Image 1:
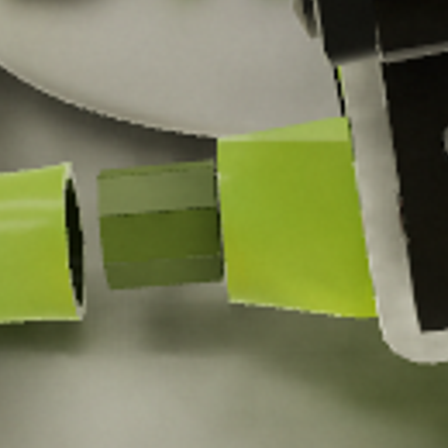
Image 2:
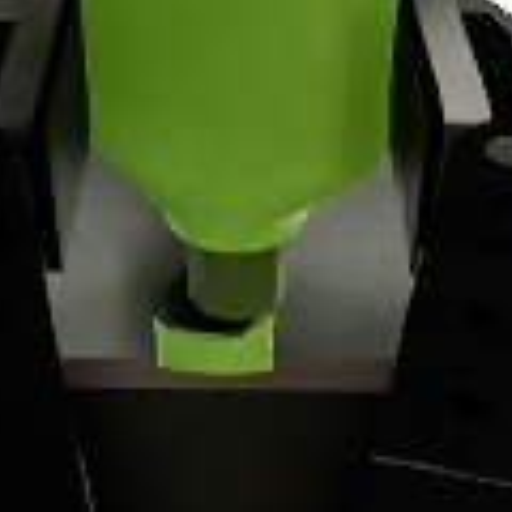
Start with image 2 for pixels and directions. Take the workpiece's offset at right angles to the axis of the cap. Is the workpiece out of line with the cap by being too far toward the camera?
Yes

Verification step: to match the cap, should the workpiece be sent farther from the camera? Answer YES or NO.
YES

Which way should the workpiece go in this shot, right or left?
It should go left.
